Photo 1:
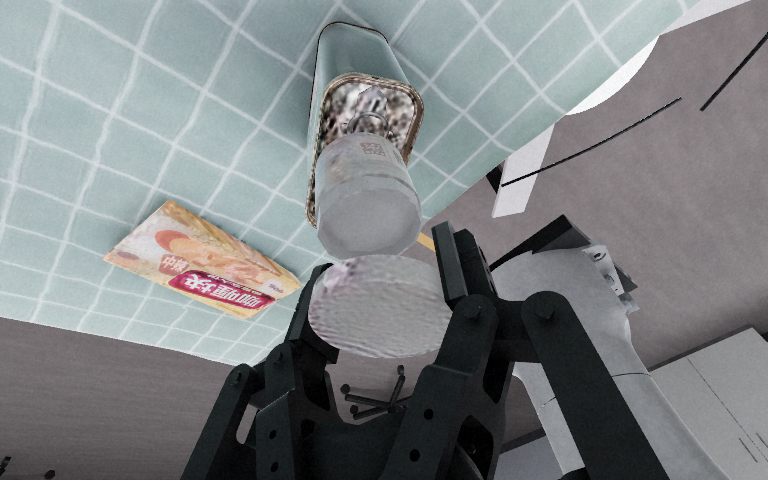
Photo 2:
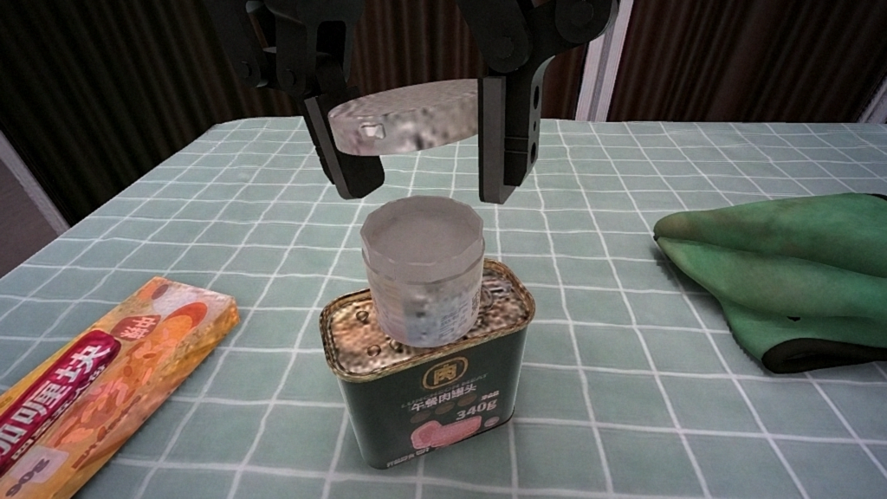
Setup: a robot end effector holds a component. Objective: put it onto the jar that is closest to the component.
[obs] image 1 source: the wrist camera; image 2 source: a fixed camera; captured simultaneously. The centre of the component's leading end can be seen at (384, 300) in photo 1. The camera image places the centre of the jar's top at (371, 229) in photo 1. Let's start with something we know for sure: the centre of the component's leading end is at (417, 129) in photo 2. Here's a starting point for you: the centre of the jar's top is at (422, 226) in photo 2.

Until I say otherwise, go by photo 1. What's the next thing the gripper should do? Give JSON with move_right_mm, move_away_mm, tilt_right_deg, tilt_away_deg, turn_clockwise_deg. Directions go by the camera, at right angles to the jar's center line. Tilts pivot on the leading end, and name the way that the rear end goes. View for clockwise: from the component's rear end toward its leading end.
{"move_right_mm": 0.3, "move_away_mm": 0.5, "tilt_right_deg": 12, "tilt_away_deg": 0, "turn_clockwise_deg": 0}
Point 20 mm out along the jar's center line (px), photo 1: (378, 263)
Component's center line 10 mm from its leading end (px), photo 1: (383, 323)
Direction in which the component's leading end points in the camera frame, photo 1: [0.04, -0.74, 0.68]
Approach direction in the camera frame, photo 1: [-0.16, -0.71, 0.68]
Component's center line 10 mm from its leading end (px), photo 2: (411, 98)
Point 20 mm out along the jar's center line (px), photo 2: (419, 181)
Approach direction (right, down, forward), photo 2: [0.02, 0.79, 0.61]
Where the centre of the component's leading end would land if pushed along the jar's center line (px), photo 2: (422, 225)
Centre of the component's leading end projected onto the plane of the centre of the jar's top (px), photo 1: (370, 229)
